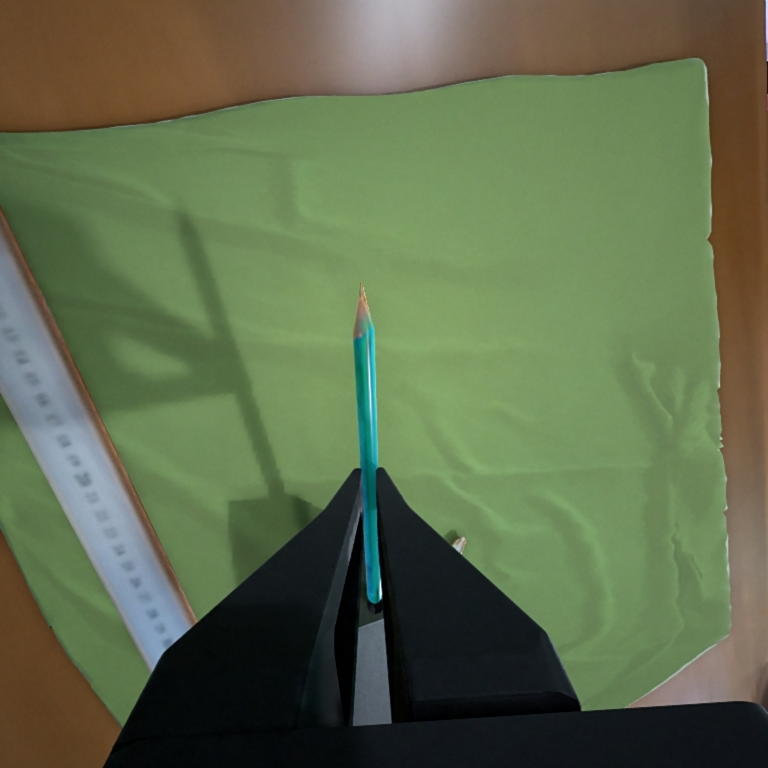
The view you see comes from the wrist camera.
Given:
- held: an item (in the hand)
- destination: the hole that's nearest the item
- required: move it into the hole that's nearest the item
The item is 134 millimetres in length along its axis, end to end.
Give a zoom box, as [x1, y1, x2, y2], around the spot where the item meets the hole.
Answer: [330, 520, 430, 620]
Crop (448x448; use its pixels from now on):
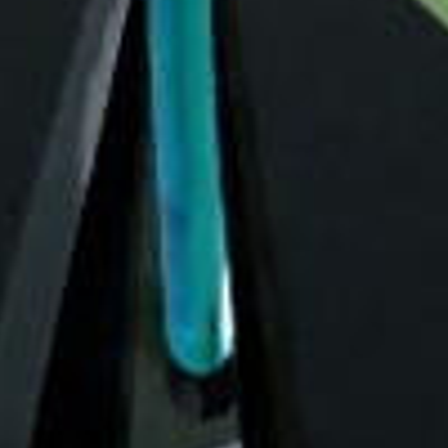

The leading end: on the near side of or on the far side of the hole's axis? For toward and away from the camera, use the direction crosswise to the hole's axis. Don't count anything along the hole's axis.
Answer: far side

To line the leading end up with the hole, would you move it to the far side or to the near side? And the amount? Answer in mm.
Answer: near side, 1.8 mm

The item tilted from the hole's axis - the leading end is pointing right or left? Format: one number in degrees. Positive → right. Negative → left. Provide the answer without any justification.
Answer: 0.6

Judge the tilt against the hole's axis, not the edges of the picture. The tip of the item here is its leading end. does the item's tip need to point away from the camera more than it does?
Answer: no

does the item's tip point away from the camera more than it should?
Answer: yes
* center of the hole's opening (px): (202, 381)
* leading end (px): (199, 340)
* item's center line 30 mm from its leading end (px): (189, 121)
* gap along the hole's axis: 2.9 mm
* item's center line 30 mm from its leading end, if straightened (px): (192, 65)
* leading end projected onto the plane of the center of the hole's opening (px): (200, 365)
